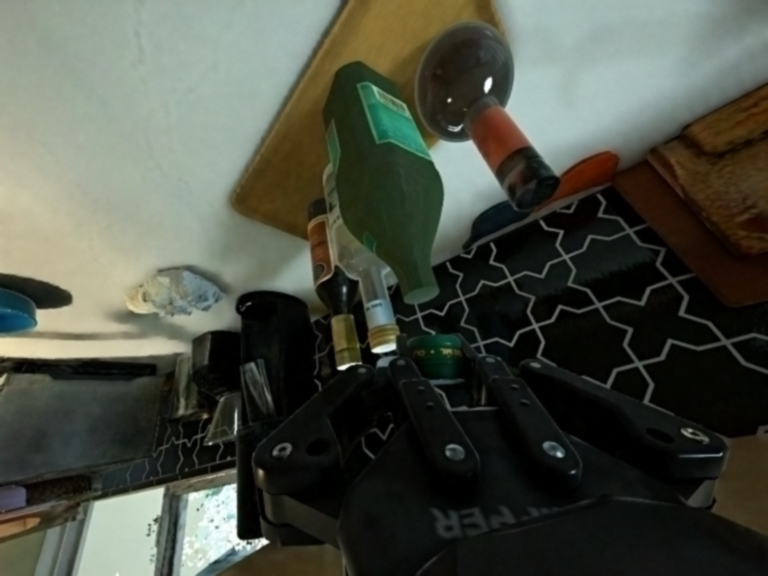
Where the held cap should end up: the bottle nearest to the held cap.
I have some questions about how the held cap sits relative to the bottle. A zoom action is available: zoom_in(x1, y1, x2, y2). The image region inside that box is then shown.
zoom_in(330, 240, 510, 420)
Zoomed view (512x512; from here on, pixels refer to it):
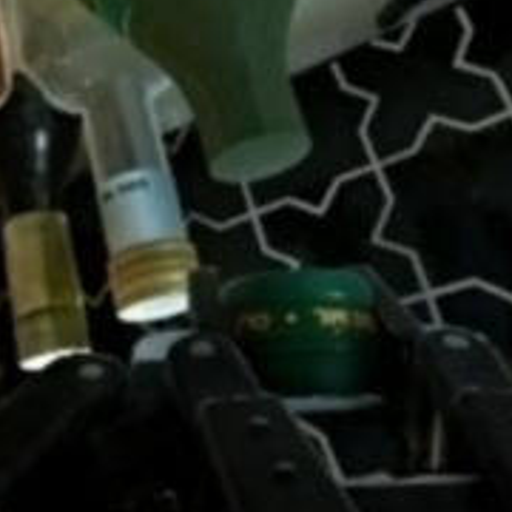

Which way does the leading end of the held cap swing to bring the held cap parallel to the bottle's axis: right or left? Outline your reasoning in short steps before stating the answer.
Leading end at (291, 287)
20 mm back along its center line: (302, 388)
If it were straight, that would be at (323, 385)
The difference has a component of 20.3 px left
At about 5.15 px/mm, that's 20.3 / 5.15 = 3.9 mm
Its tail end leans asin(3.9 / 20) = 11° that way, so its leading end points right
Final answer: Left

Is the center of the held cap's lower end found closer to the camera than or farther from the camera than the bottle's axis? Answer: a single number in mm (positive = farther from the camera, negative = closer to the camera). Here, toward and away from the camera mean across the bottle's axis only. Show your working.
Leading end at (291, 287), bottle at (260, 158)
Gap along the axis ≈ 33.7 mm
Pushed straight on, it lands at (247, 145)
Its miss has a component of 16.5 px closer to the camera
Scale that way ≈ 1.72 px/mm
Offset = 16.5 / 1.72 = 9.6 mm
Final answer: -9.6

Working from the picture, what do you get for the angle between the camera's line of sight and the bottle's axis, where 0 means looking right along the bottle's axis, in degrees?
67

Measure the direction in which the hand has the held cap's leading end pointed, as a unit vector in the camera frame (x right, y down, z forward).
[-0.02, -0.90, 0.43]

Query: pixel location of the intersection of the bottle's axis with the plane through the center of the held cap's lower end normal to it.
(304, 294)
